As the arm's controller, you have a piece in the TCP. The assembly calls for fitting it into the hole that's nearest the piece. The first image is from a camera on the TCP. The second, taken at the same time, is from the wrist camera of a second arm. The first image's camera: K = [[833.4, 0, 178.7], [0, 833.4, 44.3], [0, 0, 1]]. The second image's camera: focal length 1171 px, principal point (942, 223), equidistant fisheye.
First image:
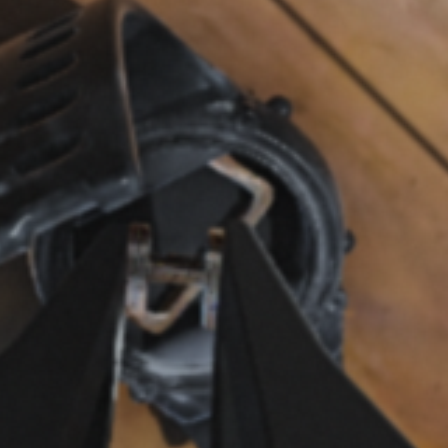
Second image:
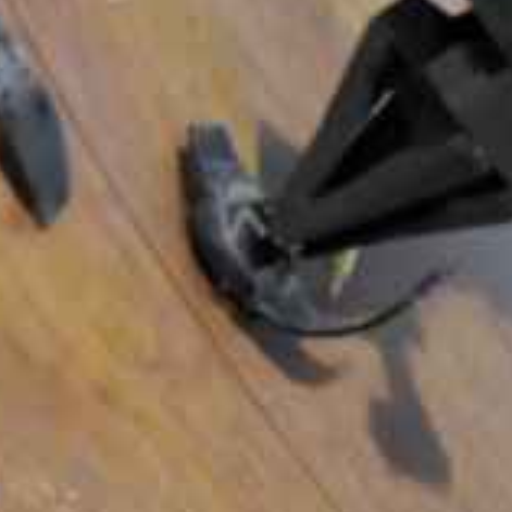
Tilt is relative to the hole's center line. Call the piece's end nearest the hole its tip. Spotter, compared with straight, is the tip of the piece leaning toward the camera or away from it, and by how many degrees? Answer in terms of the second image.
Toward the camera, 8°
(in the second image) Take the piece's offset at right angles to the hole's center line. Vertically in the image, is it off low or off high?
Low
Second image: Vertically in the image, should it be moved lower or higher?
Higher
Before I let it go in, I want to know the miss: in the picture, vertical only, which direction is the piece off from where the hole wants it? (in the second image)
Down
